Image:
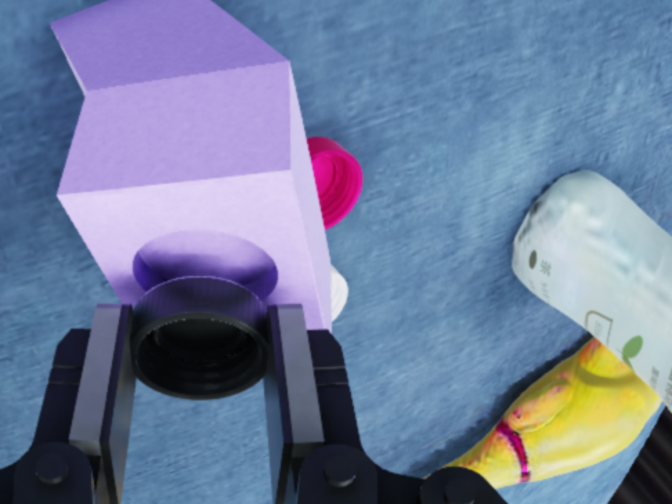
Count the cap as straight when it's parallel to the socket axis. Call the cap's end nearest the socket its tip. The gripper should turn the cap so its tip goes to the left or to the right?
So the tip goes to the right.
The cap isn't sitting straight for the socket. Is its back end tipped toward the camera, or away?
Toward
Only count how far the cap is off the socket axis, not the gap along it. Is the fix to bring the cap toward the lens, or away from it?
Toward the lens, 10 mm.
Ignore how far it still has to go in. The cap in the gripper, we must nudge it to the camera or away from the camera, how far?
To the camera, 10 mm.
